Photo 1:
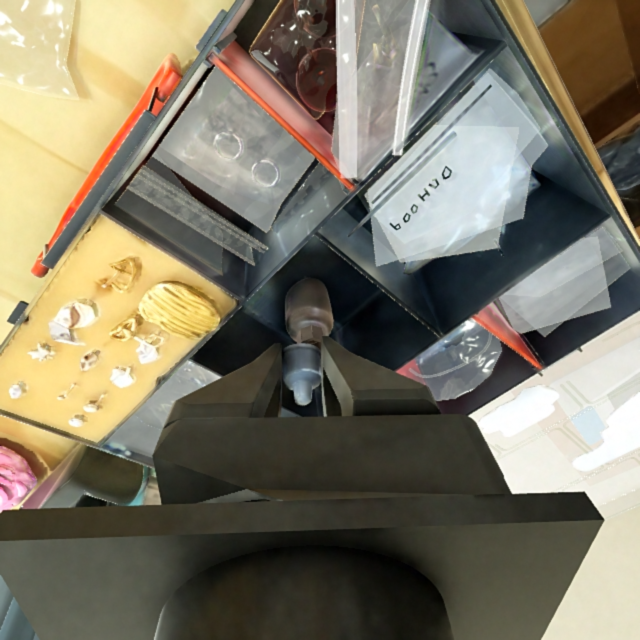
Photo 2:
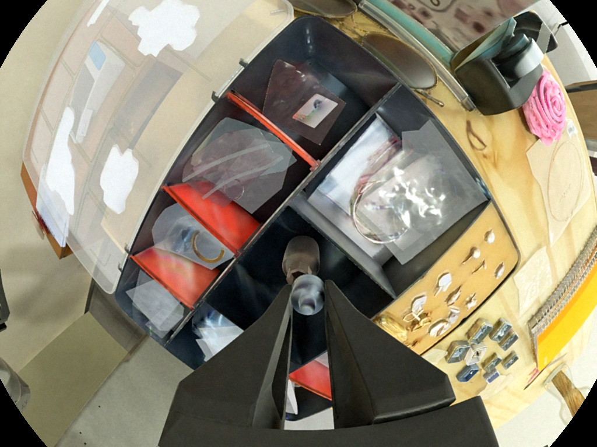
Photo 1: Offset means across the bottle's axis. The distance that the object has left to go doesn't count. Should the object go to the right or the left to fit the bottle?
It should go to the right.
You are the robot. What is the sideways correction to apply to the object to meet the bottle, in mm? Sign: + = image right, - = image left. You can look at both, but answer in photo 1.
+5.3 mm
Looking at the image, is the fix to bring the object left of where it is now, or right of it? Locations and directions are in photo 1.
The fix is to bring it right.
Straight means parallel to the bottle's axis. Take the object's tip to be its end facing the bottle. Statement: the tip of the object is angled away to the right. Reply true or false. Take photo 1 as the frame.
true
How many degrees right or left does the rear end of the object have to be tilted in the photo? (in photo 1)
2° right.
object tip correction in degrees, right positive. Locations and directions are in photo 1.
-2
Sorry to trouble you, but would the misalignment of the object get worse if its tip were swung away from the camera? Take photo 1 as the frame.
No
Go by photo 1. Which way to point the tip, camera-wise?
Away from the camera.
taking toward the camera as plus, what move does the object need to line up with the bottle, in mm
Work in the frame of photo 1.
-3.1 mm
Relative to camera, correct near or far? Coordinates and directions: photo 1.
Far
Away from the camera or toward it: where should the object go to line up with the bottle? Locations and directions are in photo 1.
Away from it
